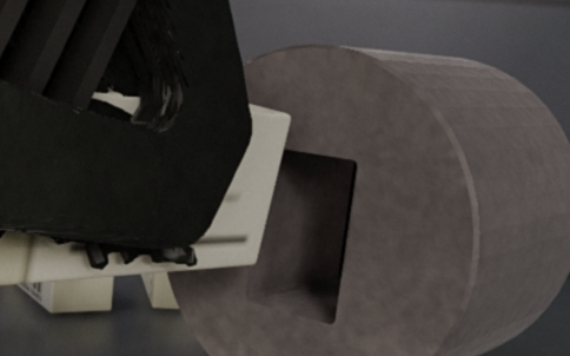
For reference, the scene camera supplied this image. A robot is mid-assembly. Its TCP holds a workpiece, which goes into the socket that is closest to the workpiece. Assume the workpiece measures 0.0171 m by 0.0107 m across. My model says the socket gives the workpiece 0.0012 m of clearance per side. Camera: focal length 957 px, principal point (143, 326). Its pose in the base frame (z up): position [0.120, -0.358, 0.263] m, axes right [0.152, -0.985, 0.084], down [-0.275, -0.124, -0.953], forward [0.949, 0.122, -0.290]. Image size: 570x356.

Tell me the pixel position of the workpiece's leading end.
(237, 180)

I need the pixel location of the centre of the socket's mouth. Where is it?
(298, 234)

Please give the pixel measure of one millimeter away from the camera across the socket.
7.1

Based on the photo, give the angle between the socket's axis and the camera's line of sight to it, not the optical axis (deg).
33°

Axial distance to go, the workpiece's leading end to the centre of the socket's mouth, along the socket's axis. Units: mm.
8.4 mm

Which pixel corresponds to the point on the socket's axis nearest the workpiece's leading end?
(258, 241)

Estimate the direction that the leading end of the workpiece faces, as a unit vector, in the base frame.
[0.83, -0.56, -0.07]

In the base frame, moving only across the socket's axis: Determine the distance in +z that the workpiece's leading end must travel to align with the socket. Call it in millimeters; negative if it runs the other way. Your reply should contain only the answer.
-6.4

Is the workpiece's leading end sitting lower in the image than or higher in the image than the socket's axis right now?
Higher

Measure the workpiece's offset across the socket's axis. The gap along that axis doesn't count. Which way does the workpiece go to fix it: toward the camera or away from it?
Toward the camera, 1.8 mm.

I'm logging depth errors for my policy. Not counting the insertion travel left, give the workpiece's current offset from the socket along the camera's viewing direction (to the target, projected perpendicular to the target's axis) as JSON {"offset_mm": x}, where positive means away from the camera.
{"offset_mm": 1.8}

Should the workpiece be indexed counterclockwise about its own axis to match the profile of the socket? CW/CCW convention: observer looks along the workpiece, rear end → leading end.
Yes

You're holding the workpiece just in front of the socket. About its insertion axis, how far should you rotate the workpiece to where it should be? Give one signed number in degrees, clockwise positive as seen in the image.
-6°

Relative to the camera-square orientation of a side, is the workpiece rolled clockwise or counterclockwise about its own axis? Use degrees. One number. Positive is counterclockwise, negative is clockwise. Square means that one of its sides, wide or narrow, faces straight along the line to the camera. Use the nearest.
-13

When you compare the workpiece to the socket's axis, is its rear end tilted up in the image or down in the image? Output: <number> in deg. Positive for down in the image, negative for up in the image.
-4

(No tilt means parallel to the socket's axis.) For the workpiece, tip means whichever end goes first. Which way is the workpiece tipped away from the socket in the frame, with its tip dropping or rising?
dropping

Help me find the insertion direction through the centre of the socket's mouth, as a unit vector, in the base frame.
[0.84, -0.54, 0.00]

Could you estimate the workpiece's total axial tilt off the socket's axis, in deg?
4°
